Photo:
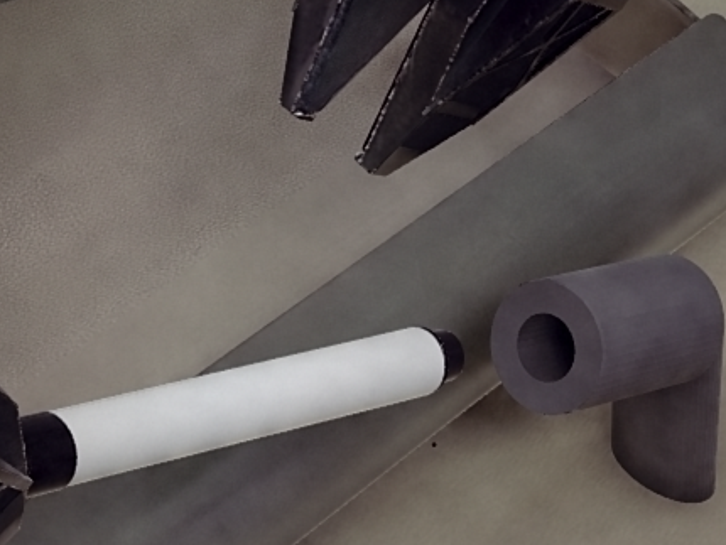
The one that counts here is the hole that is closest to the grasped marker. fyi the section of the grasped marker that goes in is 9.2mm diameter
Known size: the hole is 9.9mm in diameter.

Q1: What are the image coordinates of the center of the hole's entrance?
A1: [545, 347]

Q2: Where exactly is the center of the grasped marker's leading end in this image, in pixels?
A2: [445, 354]

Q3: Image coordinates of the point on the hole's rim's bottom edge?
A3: [553, 382]

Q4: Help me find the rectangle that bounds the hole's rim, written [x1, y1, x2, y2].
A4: [516, 313, 575, 382]

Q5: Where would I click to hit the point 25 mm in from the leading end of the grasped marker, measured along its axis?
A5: [318, 385]

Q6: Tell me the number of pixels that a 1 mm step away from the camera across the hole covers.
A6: 5.8

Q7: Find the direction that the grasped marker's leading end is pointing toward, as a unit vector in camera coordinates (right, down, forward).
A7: [0.66, -0.16, 0.73]

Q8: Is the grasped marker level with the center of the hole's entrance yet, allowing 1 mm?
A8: No

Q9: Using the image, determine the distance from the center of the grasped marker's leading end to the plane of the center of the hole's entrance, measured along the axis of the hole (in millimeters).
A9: 23.4

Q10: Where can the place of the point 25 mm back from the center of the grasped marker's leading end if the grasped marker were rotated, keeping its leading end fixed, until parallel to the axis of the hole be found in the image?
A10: [331, 381]

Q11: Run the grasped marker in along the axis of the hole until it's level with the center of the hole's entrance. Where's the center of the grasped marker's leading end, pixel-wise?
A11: [544, 332]

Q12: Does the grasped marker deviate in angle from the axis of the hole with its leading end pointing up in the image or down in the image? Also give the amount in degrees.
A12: 0 degrees

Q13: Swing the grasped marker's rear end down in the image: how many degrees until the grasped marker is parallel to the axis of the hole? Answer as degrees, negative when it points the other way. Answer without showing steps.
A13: 0

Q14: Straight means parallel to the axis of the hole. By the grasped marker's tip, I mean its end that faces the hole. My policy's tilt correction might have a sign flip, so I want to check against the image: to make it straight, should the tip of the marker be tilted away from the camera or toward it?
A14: The tip should be tilted away from the camera.

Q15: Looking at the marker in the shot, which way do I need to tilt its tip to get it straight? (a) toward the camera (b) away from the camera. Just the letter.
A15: b
